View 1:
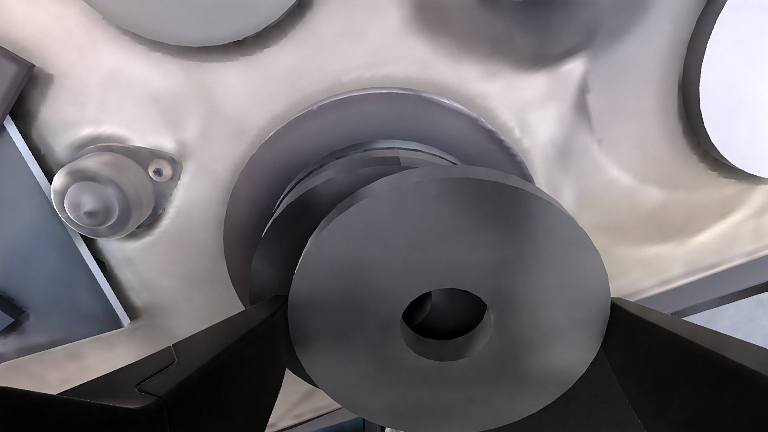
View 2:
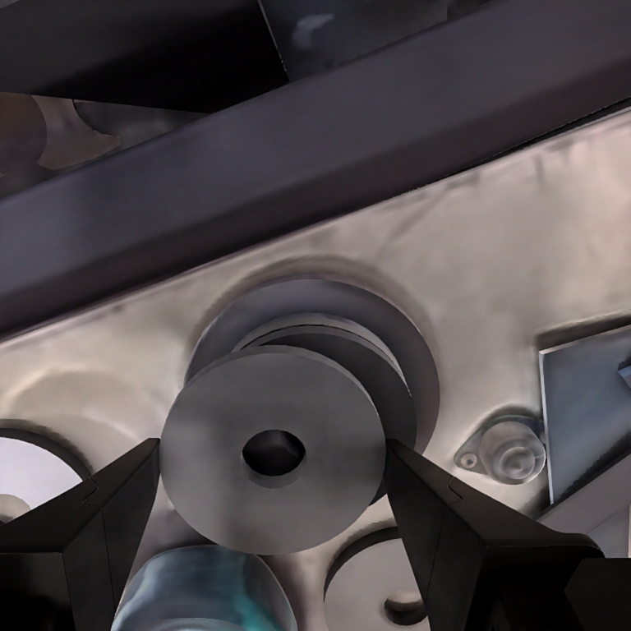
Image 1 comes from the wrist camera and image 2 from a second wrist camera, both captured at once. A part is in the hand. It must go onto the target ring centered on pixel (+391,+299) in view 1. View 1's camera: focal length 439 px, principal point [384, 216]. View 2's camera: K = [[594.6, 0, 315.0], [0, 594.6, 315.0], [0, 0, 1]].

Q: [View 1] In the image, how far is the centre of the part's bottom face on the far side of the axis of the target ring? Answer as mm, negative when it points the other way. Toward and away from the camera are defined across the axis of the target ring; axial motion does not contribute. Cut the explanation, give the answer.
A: 0
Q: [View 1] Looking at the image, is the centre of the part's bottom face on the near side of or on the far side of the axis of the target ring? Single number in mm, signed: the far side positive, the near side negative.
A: 0
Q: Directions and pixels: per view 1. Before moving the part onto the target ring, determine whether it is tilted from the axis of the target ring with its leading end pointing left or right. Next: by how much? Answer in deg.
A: 3.6° right
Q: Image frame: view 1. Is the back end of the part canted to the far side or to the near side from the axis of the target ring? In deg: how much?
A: 0.9° to the far side
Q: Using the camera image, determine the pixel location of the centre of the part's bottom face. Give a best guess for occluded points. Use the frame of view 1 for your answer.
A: [443, 306]
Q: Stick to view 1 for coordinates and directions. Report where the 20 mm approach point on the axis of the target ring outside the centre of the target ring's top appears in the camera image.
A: [396, 352]
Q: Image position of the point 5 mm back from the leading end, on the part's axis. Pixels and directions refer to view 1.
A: [445, 319]
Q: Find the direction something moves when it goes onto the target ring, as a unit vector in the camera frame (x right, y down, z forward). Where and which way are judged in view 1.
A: [-0.04, -0.41, 0.91]
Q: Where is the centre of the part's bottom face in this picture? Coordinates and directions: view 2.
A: [273, 448]
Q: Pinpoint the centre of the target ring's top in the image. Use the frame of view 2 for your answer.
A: [311, 432]
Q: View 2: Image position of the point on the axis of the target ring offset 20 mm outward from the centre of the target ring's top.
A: [311, 464]
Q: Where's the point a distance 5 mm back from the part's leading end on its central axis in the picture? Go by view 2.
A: [273, 455]
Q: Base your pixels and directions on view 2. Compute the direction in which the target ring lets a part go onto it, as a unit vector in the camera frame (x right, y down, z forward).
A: [-0.01, -0.31, 0.95]
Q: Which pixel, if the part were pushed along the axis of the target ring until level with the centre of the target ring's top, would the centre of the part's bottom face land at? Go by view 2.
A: [274, 437]
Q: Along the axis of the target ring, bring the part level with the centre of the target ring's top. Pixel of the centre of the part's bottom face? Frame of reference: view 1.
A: [438, 290]
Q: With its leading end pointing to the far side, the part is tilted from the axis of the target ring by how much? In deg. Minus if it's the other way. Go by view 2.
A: 1.5
